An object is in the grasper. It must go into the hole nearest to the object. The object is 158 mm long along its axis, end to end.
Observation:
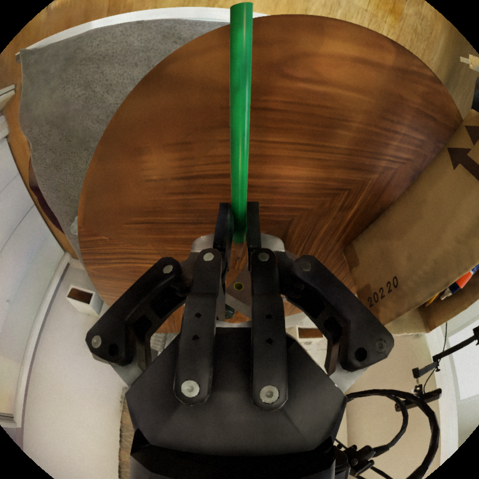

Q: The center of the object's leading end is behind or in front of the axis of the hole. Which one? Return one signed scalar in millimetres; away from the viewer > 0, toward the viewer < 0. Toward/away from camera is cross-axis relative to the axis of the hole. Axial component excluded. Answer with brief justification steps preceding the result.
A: Leading end at (238, 260), hole at (238, 286)
Gap along the axis ≈ 32.6 mm
Pushed straight in, it lands at (238, 282)
Its miss has a component of 3.5 px away from the viewer
Scale that way ≈ 0.96 px/mm
Offset = 3.5 / 0.96 = 3.6 mm
=> 3.6
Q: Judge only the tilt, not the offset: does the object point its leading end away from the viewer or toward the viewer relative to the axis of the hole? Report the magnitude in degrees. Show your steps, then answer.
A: If it were straight, the object would be seen about 37° from end-on
It's seen about 37° from end-on
Its back end leans 37 - 37 = 0°
=> 0 degrees
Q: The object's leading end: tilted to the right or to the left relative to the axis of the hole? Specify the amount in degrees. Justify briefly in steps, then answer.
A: Leading end at (238, 260)
50 mm back along its center line: (239, 209)
If it were straight, that would be at (238, 208)
The difference has a component of 0.7 px to the right
At about 1.69 px/mm, that's 0.7 / 1.69 = 0.4 mm
Its back end leans asin(0.4 / 50) = 0° that way
=> 0 degrees
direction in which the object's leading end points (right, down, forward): [-0.01, 0.68, 0.73]
